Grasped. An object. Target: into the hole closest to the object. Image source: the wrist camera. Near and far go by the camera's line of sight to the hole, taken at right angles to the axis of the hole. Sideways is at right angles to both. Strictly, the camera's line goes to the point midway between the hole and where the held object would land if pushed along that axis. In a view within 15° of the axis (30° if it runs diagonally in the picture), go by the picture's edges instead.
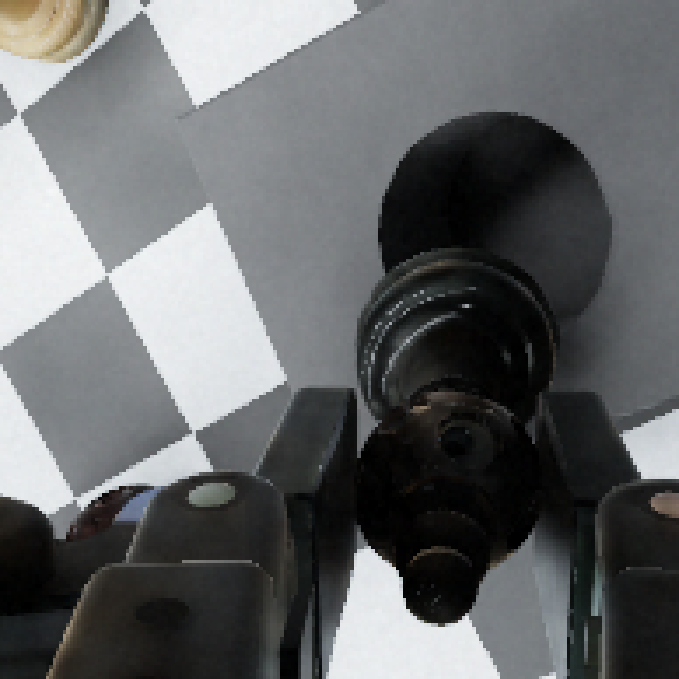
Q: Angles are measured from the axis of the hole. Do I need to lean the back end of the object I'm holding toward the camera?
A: No.
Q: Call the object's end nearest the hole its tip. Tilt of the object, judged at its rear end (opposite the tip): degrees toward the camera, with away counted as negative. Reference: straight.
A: 13°
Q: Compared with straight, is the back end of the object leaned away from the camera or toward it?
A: Toward the camera
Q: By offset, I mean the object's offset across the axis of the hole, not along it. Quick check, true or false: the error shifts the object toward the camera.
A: False
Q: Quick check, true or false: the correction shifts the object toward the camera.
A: True
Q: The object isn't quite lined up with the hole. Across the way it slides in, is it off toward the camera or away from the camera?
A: away
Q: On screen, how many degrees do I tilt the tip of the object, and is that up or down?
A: 17°, down
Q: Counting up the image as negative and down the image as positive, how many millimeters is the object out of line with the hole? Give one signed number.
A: +11.4 mm
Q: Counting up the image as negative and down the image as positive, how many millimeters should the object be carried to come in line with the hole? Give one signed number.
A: -11.4 mm
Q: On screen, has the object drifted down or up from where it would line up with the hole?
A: Down
